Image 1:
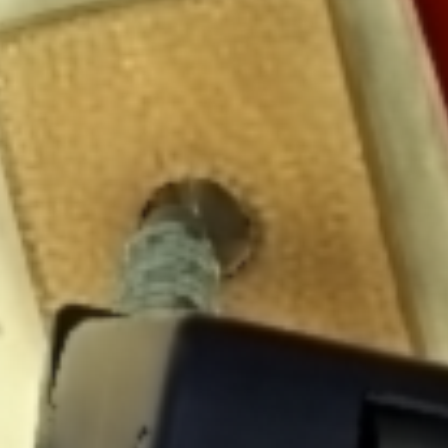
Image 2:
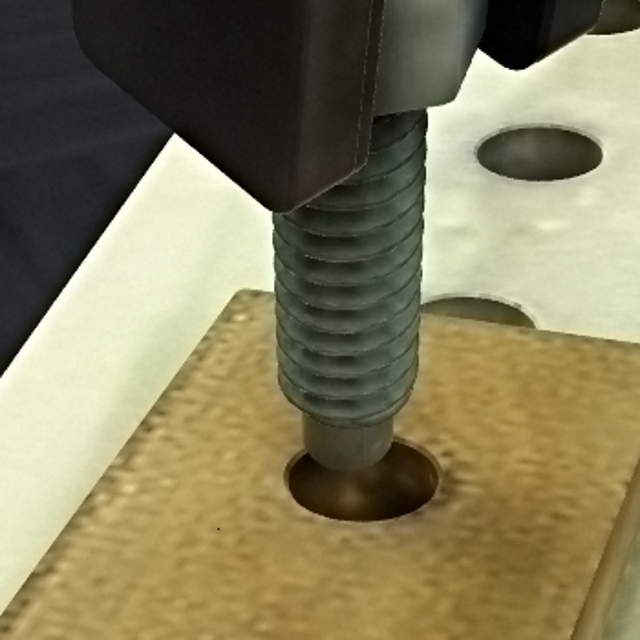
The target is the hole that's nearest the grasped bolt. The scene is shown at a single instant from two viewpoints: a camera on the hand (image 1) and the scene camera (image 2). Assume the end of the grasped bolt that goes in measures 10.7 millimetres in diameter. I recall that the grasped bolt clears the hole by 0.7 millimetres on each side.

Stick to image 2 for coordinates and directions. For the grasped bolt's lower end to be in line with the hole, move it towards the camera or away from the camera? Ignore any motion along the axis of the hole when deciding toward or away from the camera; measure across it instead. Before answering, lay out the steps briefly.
Image 2: leading end at (347, 439), hole at (362, 476)
Image 1: leading end at (173, 231), hole at (195, 233)
Let g be the gap along the axis, d the offset away from image 2's camera, and s the offset to the right in image 2
s ≈ -1.2 mm
In image 2 it looks 3.0 mm out along the axis: 0.83 g + 0.56 d = 3.0
In image 1 it looks -2.0 mm across the axis (right is positive): -0.93 d + 0.38 s = -2.0
Solving: g = 2.5 mm, d = 1.7 mm
=> Towards

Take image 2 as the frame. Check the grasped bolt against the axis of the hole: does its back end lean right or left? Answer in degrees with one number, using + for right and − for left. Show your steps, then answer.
Leading end at (347, 439)
20 mm back along its center line: (347, 262)
If it were straight, that would be at (343, 217)
The difference has a component of 3.7 px right
At about 13.41 px/mm, that's 3.7 / 13.41 = 0.3 mm
Its back end leans asin(0.3 / 20) = 1° that way, so its leading end points left
=> 1

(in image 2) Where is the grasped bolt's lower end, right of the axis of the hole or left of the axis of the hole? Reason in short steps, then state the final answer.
Leading end at (347, 439), hole at (362, 476)
Gap along the axis ≈ 2.4 mm
Pushed straight in, it lands at (348, 464)
Its miss has a component of 14.6 px left
Scale that way ≈ 12.31 px/mm
Offset = 14.6 / 12.31 = 1.2 mm
=> Left

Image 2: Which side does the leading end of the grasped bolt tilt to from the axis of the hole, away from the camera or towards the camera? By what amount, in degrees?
Away, 16 degrees

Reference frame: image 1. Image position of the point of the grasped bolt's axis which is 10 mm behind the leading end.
(168, 278)

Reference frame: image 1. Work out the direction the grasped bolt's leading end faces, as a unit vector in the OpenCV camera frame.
[0.13, -0.39, 0.91]

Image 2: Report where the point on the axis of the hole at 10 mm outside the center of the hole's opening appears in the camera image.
(361, 370)

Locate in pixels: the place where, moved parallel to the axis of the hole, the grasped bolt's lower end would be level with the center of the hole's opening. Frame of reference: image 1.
(178, 225)

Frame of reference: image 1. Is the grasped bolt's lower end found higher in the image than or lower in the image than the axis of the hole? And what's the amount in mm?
Higher, 0.8 mm
